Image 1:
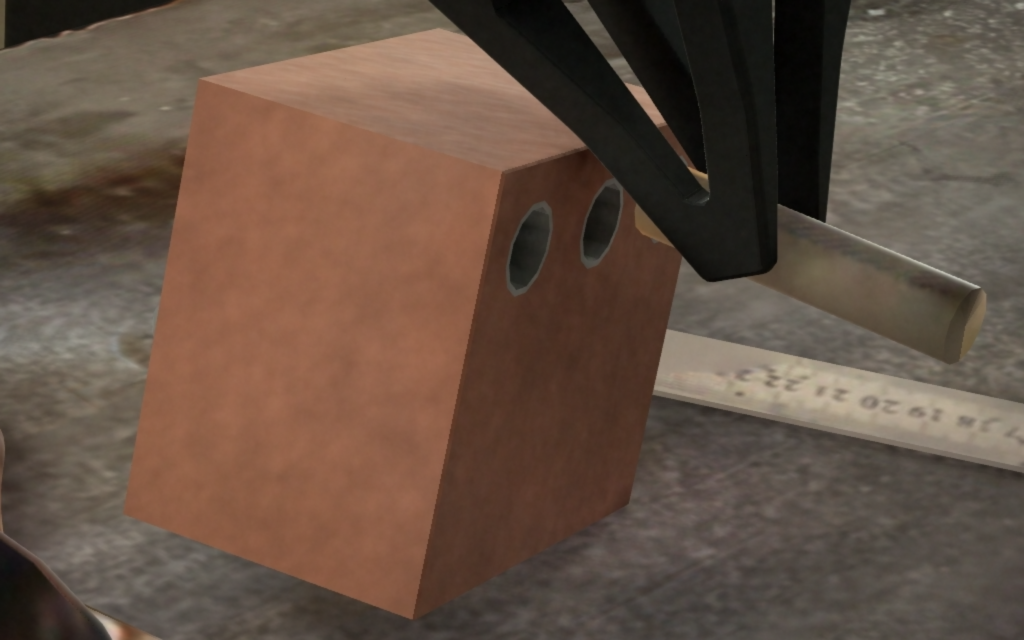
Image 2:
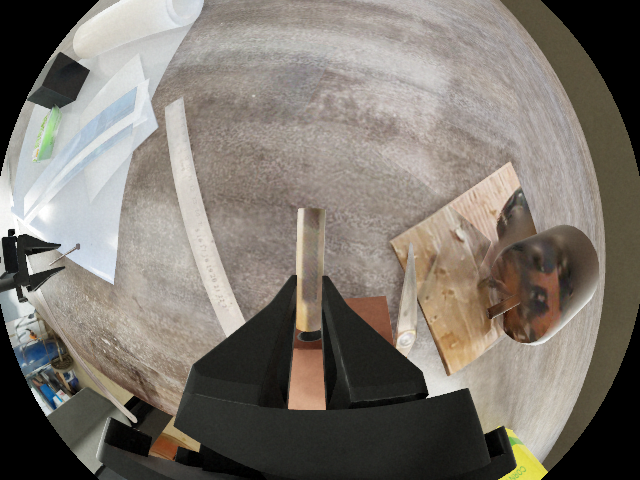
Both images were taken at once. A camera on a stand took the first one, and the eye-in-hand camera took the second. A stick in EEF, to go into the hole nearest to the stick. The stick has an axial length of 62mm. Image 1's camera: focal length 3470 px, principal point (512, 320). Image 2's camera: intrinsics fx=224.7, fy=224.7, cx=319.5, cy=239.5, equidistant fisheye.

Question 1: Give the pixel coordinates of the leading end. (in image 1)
(657, 196)

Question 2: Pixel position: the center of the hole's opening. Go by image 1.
(601, 222)

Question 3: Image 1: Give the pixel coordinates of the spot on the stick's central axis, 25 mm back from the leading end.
(778, 246)

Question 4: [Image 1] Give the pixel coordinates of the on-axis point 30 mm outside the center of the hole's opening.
(756, 270)

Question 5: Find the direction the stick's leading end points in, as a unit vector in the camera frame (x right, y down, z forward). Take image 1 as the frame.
[-0.81, -0.36, 0.47]

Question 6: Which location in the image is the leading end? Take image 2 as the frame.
(308, 326)

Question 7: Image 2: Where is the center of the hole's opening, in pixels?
(311, 335)

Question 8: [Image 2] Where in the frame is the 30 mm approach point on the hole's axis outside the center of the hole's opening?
(304, 287)

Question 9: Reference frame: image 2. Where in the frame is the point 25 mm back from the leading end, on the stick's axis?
(309, 282)

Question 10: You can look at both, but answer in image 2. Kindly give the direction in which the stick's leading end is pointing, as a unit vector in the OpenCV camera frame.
[-0.03, 1.00, 0.04]

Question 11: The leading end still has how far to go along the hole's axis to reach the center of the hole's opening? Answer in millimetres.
9.8 mm

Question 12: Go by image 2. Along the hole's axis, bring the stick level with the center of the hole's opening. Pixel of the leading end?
(310, 341)

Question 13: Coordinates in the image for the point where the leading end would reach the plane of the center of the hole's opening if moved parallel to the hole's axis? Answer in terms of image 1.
(606, 181)

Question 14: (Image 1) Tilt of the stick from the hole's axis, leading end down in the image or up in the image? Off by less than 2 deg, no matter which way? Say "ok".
Up

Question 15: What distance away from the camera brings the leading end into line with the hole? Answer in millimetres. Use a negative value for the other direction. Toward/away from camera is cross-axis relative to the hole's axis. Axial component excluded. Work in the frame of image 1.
+3.7

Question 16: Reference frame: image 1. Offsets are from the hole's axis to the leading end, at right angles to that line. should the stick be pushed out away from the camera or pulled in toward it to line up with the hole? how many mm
pushed out away from the camera, 3.7 mm

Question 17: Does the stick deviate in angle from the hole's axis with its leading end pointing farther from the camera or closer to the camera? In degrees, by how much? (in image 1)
7 deg farther

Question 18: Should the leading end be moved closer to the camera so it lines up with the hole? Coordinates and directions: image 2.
No
